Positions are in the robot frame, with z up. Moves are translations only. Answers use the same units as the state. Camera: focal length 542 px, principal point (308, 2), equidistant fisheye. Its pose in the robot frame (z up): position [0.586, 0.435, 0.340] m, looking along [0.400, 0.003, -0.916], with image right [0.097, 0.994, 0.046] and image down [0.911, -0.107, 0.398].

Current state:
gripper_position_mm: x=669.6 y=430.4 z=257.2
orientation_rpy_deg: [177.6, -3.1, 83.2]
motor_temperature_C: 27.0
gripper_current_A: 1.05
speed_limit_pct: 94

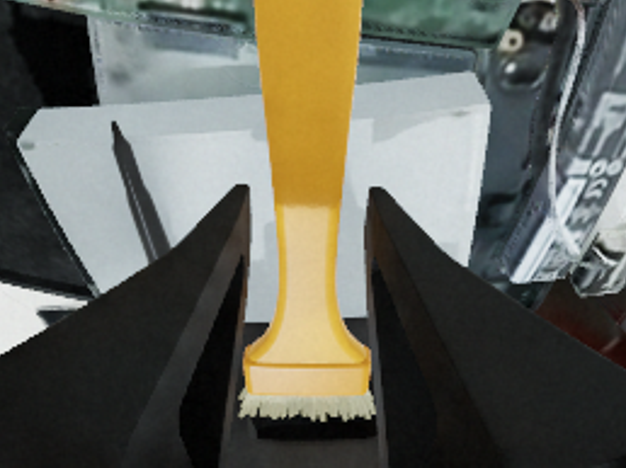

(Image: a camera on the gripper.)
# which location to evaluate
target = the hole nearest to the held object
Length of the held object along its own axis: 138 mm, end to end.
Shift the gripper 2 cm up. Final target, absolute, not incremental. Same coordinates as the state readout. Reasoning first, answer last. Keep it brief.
Now at x=669.6 y=430.4 z=257.2
Move by x=0.0 y=0.0 z=20.0
x: 669.6 + 0.0 = 669.6
y: 430.4 + 0.0 = 430.4
z: 257.2 + 20.0 = 277.2
Final answer: x=669.6 y=430.4 z=277.2
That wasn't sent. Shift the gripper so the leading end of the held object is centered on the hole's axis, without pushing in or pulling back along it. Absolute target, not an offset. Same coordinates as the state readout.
x=669.6 y=432.6 z=258.8
